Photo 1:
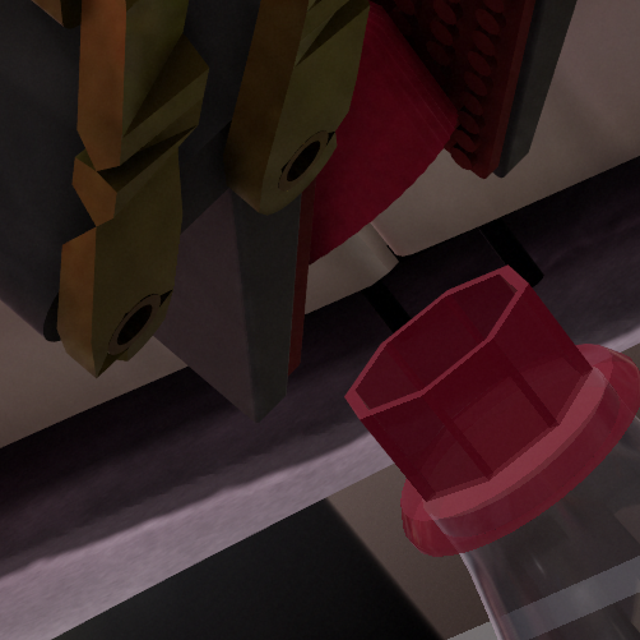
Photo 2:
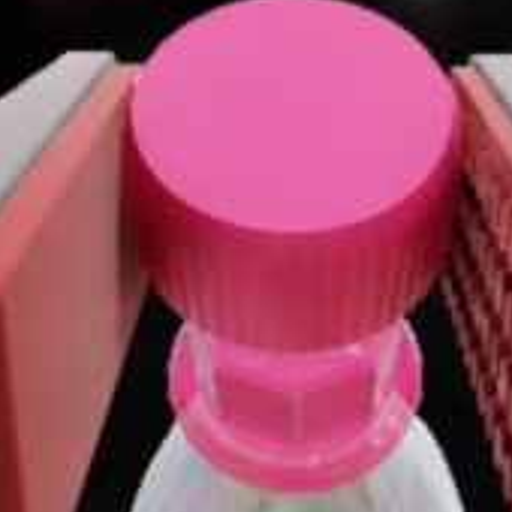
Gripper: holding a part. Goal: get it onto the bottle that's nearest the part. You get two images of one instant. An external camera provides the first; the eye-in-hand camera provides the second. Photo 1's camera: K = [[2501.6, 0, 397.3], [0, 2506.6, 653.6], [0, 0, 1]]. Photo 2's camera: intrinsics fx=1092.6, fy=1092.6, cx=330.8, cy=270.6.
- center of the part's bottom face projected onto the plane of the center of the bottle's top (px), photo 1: x=451, y=340
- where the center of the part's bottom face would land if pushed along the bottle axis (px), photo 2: x=294, y=327
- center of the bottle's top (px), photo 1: x=434, y=341
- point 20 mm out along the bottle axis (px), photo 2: x=292, y=188

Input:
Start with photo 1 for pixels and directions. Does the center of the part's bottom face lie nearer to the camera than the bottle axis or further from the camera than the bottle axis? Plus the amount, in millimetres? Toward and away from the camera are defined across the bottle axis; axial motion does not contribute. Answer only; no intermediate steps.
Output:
nearer, 3.3 mm

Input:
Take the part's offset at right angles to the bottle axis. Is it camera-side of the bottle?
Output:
Yes.
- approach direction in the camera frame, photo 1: [0.59, 0.70, 0.39]
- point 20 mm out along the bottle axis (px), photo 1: x=324, y=199
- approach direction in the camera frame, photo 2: [-0.02, 0.57, 0.82]

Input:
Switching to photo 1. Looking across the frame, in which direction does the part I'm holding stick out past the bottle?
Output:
To the right.

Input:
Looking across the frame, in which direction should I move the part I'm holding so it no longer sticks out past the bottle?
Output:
To the left.
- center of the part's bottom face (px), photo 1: x=340, y=197
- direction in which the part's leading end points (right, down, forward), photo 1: [0.59, 0.71, 0.39]
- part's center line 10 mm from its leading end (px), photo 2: x=292, y=150
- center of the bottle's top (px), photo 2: x=294, y=299
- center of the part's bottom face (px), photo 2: x=292, y=218

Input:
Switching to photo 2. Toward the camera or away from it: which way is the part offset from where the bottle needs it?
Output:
Toward

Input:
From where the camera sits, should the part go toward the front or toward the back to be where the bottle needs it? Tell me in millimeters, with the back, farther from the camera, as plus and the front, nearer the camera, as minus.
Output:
+3.6 mm
